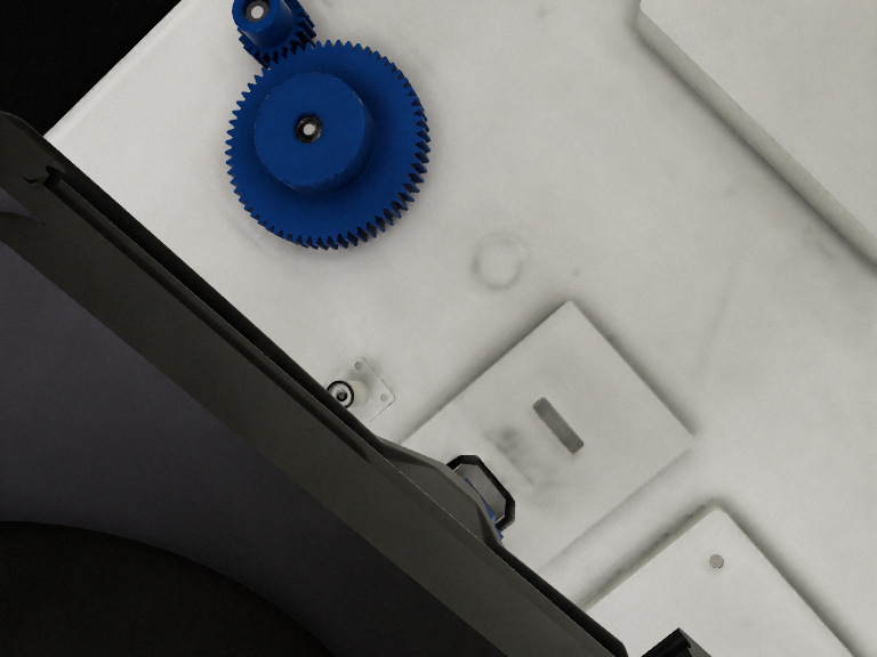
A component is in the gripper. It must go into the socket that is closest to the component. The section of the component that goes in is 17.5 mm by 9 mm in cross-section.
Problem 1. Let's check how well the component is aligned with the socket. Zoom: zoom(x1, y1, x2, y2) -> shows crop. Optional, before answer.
zoom(420, 430, 560, 570)
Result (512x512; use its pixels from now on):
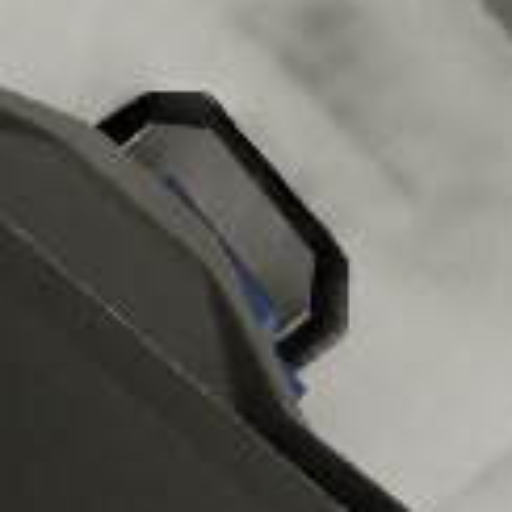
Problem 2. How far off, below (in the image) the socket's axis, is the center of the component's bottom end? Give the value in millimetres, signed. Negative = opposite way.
+0.1
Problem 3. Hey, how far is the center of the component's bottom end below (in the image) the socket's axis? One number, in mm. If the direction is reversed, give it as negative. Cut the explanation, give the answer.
+0.1
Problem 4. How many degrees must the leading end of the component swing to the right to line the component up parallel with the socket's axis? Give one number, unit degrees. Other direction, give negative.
-5
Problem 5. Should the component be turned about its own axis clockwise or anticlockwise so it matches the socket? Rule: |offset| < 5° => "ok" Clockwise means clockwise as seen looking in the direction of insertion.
ok
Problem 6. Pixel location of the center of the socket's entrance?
(212, 233)
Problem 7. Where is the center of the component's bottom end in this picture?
(174, 279)
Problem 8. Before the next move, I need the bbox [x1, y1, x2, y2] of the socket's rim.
[84, 125, 313, 361]
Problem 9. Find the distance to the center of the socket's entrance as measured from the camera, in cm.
20.3 cm
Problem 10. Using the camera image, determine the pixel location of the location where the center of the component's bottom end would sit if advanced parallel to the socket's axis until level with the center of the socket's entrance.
(219, 235)
